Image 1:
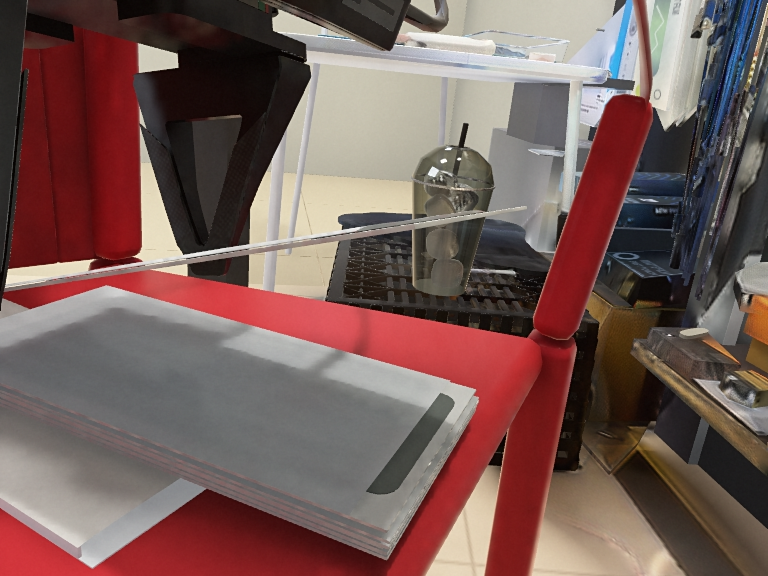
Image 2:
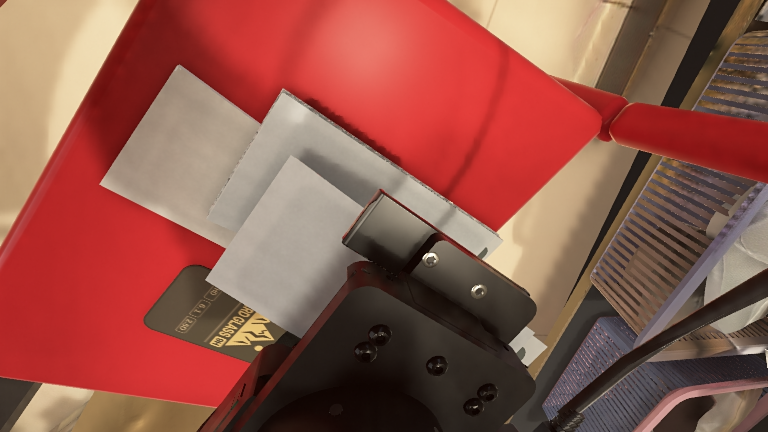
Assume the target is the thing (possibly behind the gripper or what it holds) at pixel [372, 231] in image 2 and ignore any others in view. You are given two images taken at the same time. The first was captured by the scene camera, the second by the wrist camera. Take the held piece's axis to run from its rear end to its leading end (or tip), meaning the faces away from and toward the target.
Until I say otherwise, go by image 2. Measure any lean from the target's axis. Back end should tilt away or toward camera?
away
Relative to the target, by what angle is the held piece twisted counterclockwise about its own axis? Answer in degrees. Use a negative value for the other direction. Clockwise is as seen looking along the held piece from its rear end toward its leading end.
-2.0
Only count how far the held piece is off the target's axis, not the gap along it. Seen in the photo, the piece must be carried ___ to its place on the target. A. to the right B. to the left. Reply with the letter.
A
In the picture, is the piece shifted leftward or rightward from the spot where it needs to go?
It's shifted leftward.
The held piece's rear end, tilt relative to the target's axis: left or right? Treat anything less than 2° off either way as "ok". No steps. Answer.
Left
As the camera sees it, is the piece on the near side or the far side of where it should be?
the far side
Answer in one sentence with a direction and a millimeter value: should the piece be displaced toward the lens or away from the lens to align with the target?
It should be displaced 24.8 mm toward the lens.
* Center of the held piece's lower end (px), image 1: (188, 262)
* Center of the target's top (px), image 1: (197, 365)
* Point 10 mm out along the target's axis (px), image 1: (197, 338)
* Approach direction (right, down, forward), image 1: [-0.10, 0.94, 0.32]
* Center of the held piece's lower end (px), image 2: (384, 313)
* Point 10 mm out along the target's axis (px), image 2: (375, 240)
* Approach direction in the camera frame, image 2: [-0.21, -0.51, 0.84]
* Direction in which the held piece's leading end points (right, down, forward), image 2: [-0.02, -0.26, 0.97]
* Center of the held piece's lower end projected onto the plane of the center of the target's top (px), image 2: (370, 263)
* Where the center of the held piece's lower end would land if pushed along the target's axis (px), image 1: (188, 402)
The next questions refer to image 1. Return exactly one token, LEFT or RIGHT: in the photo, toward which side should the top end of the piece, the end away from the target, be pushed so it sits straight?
RIGHT
